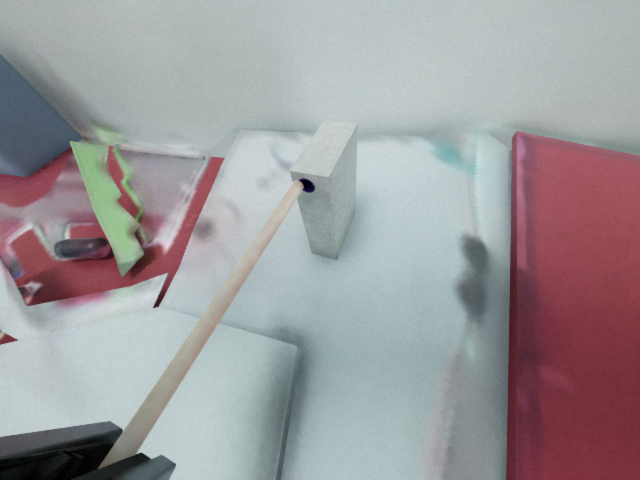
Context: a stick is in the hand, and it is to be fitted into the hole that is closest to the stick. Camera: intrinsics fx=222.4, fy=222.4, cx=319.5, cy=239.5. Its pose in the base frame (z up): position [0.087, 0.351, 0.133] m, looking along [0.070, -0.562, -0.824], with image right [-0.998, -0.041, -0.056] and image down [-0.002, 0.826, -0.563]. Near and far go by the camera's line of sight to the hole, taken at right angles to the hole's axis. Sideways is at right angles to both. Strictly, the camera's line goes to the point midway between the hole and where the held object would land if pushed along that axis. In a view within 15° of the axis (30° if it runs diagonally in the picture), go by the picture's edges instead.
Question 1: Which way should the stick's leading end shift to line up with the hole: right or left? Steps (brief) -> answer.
Leading end at [299, 184], hole at [306, 185]
Gap along the axis ≈ 1.8 mm
Pushed straight in, it lands at [301, 181]
Its miss has a component of 7.0 px left
Scale that way ≈ 2.83 px/mm
Offset = 7.0 / 2.83 = 2.5 mm
Answer: Right
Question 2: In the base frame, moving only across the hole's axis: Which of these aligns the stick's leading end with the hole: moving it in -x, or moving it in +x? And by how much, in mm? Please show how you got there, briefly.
Move right ≈ 2.5 mm, along [-0.82, 0.28, -0.49]
Move away from the camera ≈ 0.5 mm, along [0.47, -0.16, -0.87]
x: 2.5 × -0.82 + 0.5 × 0.47 = -1.8 mm
Answer: -x, 1.8 mm
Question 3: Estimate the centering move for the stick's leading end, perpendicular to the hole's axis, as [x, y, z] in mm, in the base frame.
[-1.8, 0.6, -1.6]
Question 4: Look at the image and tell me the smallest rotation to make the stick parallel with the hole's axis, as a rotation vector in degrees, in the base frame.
[-1, 0, 1]
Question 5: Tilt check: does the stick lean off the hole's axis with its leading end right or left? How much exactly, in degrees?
Right, 1°
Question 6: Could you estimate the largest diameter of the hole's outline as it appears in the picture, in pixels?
15 px
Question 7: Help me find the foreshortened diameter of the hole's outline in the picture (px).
10 px
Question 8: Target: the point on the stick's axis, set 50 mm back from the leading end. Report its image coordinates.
[210, 319]
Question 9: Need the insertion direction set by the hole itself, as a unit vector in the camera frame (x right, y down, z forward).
[0.36, -0.78, 0.51]
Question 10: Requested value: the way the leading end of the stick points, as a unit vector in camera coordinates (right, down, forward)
[0.37, -0.77, 0.51]
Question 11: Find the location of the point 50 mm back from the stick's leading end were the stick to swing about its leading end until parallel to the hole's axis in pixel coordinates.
[213, 320]
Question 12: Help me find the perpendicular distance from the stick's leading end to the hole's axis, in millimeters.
2.5 mm
